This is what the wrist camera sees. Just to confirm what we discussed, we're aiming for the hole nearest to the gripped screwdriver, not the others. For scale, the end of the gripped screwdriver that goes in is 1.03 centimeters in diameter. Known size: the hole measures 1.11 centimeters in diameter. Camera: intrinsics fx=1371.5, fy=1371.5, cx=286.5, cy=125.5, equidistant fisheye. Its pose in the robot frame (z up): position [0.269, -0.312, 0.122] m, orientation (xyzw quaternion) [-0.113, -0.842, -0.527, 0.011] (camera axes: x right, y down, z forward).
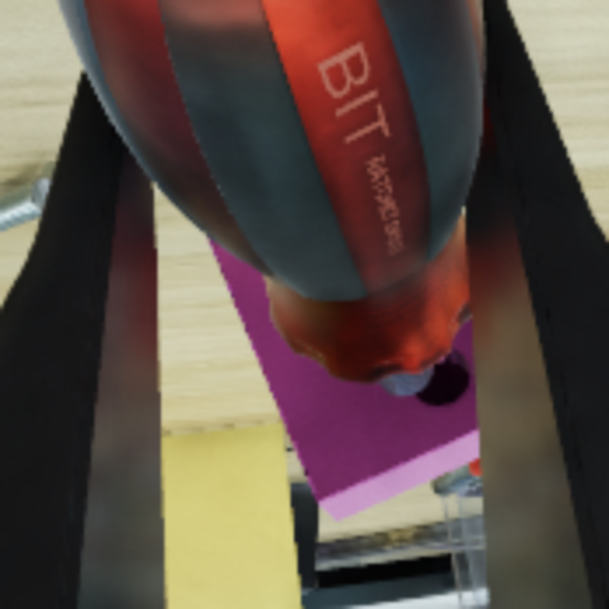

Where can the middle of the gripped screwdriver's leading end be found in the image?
(403, 366)
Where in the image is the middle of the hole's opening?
(438, 375)
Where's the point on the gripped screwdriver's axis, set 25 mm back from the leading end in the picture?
(390, 330)
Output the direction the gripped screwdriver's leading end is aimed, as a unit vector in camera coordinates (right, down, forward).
[0.15, 0.39, 0.91]
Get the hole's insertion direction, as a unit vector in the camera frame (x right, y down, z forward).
[0.19, 0.42, 0.89]
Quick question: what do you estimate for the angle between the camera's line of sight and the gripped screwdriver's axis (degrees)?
14
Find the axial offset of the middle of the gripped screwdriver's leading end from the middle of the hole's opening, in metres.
0.015
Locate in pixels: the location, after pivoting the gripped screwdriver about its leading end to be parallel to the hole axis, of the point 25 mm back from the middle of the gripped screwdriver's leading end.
(384, 324)
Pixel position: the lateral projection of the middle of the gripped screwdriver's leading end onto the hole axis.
(431, 353)
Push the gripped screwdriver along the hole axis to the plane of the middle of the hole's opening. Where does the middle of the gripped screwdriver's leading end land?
(412, 387)
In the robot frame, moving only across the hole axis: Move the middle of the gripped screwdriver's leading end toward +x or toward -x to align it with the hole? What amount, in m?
0.005 m -x
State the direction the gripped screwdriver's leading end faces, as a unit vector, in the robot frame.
[0.02, 1.00, -0.04]
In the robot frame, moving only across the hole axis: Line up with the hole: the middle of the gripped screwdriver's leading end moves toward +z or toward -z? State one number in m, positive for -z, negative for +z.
0.001
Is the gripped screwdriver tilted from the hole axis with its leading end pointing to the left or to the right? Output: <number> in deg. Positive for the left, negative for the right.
1
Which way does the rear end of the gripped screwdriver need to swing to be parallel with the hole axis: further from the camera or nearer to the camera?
further
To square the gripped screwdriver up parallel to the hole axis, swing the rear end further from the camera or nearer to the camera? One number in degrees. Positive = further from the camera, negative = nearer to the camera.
3
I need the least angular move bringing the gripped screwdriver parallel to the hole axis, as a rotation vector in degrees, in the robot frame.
[2, 0, 2]
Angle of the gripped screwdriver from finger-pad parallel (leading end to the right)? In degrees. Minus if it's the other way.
8
